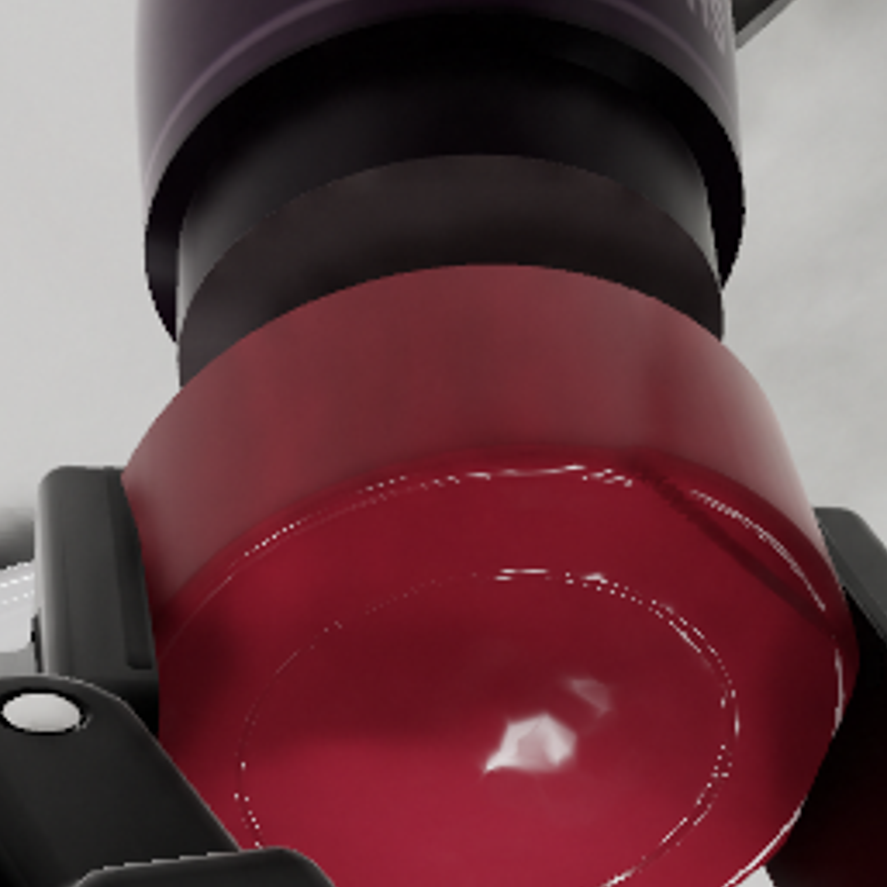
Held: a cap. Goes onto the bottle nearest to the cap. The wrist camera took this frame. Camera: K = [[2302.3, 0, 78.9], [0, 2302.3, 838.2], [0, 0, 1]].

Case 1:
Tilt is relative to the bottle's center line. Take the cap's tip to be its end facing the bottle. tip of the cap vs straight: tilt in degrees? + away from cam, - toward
+12°
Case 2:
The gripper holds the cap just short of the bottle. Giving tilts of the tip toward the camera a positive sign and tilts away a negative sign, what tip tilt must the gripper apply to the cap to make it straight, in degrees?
+12°
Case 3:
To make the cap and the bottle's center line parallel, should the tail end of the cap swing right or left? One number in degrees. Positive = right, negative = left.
-5
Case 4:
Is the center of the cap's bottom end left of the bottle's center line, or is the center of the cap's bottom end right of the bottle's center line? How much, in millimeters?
left, 1 mm
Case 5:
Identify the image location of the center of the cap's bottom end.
(443, 557)
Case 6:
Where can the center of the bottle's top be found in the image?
(446, 360)
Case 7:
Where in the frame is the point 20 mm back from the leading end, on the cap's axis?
(480, 751)
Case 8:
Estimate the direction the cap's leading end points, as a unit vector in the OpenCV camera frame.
[-0.02, -0.73, 0.68]
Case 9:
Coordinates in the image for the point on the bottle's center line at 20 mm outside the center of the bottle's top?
(459, 566)
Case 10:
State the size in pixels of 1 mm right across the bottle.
13.0
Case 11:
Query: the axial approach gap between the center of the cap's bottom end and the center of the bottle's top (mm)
21 mm
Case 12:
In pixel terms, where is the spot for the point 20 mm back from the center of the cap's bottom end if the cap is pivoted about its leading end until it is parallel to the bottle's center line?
(457, 792)
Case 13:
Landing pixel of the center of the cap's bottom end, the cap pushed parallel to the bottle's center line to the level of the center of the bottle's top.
(429, 336)
